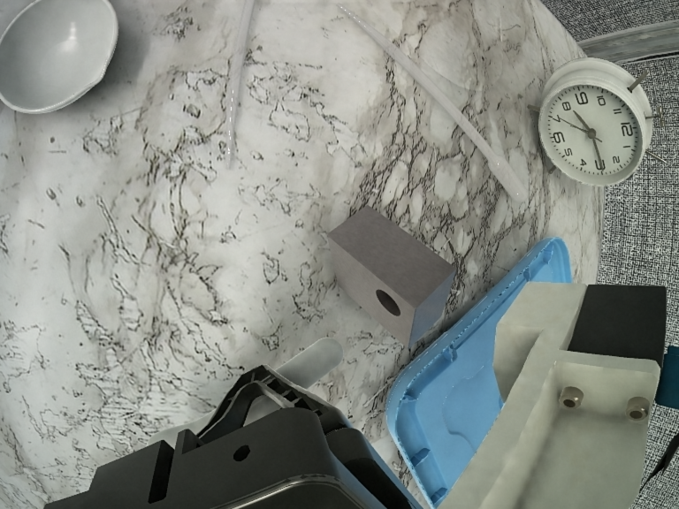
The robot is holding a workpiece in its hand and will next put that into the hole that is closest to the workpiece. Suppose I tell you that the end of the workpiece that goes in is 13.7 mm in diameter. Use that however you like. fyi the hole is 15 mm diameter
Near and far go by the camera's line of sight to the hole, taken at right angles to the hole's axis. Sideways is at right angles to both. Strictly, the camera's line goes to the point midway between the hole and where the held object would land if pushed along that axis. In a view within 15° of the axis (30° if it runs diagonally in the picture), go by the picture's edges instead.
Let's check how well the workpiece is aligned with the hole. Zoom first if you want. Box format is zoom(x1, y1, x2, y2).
zoom(250, 240, 450, 440)
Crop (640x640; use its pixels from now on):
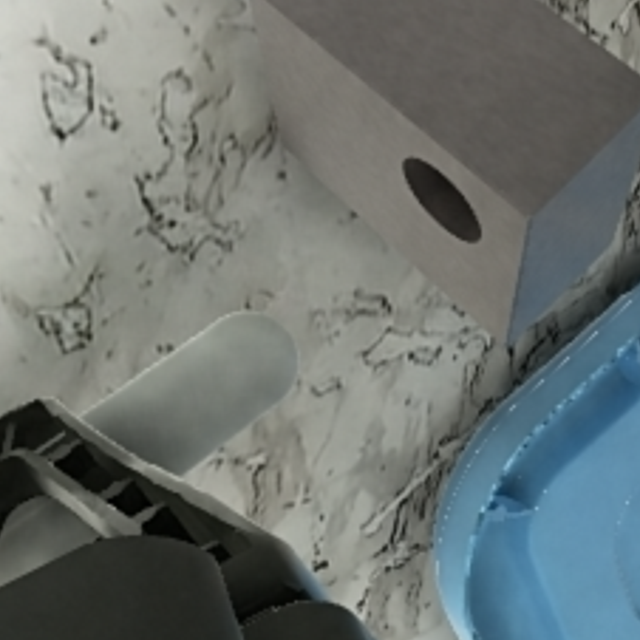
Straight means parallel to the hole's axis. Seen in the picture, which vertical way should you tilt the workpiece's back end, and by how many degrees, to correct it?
Down, 4°
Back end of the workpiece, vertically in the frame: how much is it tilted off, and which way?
4°, up
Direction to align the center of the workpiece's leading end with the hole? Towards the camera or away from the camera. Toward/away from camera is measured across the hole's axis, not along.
Towards
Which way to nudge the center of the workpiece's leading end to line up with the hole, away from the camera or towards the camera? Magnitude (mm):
4.5 mm towards
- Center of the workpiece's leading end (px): [288, 332]
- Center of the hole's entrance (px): [441, 200]
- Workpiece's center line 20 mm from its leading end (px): [166, 421]
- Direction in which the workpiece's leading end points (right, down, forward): [0.79, -0.53, 0.31]
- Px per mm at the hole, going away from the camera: 2.5
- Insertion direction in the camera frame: [0.75, -0.58, 0.33]
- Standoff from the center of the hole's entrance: 26.7 mm
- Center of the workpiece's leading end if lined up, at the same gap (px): [294, 329]
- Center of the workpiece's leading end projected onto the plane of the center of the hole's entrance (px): [431, 206]
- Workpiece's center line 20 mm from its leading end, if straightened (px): [172, 429]
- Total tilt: 4°
